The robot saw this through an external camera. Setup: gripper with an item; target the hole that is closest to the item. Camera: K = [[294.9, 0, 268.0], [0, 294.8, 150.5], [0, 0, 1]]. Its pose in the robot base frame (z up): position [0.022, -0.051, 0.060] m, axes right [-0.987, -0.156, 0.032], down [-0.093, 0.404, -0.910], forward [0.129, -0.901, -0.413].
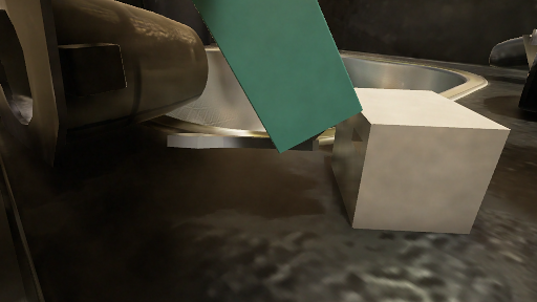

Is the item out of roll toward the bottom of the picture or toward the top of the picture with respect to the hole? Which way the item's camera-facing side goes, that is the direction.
Up
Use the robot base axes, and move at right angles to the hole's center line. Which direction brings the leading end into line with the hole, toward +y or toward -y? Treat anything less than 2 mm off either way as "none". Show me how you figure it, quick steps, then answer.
Move toward the bottom of the picture ≈ -1.7 mm, along [-0.04, 0.38, -0.93]
Move further from the camera ≈ 5.6 mm, along [0.11, -0.92, -0.38]
y: -1.7 × 0.38 + 5.6 × -0.92 = -5.8 mm
Final answer: -y
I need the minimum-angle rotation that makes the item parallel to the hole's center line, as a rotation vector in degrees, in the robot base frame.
[0, 0, 0]
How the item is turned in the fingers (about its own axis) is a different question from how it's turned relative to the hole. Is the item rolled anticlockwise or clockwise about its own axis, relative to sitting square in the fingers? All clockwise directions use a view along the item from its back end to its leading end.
Anticlockwise
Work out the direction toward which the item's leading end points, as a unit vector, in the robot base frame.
[-0.99, -0.12, 0.01]
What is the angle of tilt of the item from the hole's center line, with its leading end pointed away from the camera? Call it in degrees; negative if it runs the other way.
0
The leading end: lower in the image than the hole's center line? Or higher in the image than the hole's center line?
Lower
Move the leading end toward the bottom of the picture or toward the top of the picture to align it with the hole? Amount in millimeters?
Up, 1.7 mm
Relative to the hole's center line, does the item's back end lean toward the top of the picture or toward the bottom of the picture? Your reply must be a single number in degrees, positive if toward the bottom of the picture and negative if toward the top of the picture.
0
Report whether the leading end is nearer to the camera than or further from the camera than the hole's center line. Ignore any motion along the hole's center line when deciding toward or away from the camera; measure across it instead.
Nearer
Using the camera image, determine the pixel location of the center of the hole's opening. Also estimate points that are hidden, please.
(356, 140)
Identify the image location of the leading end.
(318, 144)
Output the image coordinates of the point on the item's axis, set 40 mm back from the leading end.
(183, 139)
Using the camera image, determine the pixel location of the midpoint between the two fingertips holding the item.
(311, 120)
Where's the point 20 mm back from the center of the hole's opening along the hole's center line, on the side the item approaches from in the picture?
(292, 137)
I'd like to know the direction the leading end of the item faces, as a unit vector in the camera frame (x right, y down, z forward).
[1.00, 0.04, -0.02]
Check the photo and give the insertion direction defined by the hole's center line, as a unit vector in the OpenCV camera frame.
[1.00, 0.04, -0.02]
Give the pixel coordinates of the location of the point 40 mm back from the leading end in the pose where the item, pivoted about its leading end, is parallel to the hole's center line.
(183, 138)
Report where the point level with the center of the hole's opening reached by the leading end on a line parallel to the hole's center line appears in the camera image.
(361, 146)
